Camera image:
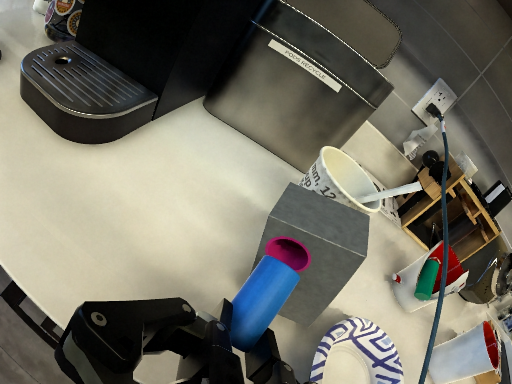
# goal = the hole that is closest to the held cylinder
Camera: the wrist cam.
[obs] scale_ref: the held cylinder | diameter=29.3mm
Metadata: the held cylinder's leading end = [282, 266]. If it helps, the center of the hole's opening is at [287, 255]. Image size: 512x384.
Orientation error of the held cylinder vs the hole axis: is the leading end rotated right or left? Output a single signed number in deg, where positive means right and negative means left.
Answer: 8
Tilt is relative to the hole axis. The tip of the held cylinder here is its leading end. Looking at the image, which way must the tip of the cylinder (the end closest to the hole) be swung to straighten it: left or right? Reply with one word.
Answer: left
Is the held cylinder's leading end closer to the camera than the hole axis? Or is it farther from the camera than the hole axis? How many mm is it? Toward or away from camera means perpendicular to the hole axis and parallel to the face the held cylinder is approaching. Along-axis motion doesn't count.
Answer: farther, 0.4 mm
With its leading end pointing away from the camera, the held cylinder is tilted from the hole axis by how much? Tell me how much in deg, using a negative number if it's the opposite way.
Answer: -29
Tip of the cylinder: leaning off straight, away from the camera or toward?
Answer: Toward
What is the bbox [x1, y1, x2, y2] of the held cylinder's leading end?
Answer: [264, 254, 300, 278]
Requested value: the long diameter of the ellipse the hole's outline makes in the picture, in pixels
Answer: 42 px
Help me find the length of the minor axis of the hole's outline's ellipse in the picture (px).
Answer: 29 px
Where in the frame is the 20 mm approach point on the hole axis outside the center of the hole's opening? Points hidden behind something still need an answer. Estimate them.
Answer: [278, 275]
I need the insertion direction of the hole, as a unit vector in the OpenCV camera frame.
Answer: [0.39, -0.47, 0.79]
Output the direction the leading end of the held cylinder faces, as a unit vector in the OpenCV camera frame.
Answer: [0.56, -0.74, 0.37]
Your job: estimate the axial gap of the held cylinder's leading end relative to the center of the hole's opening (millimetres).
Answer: 11.4 mm
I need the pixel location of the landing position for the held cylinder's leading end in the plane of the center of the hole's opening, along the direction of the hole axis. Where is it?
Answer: [287, 255]
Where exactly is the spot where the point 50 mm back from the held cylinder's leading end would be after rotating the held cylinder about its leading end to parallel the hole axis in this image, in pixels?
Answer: [252, 326]
